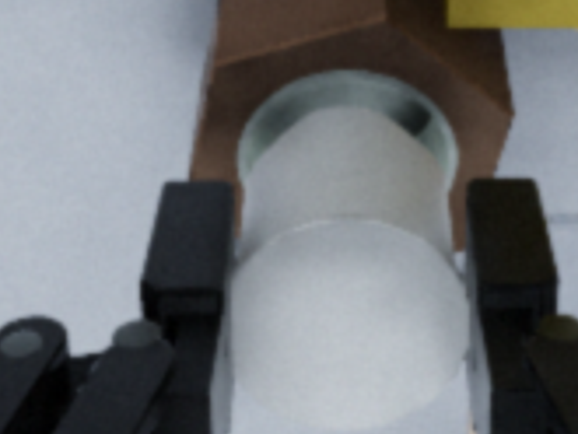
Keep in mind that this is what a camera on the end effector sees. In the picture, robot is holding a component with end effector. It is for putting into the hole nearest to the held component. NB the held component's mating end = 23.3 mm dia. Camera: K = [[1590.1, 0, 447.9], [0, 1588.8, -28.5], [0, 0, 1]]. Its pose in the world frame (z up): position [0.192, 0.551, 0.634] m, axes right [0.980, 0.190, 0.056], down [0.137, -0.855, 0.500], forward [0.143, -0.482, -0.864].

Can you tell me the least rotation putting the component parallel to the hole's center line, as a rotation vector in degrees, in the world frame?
[7, 1, 0]
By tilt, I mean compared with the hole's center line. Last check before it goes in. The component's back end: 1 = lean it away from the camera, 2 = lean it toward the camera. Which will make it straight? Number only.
1
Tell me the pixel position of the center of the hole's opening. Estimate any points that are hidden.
[347, 161]
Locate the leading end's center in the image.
[346, 195]
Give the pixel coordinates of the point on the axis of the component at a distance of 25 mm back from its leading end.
[346, 323]
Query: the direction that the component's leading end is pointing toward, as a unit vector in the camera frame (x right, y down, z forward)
[-0.06, -0.39, 0.92]
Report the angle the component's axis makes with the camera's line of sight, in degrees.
31°
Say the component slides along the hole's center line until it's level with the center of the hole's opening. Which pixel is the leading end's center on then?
[346, 164]
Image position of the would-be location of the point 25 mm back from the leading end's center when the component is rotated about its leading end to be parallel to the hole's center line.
[346, 346]
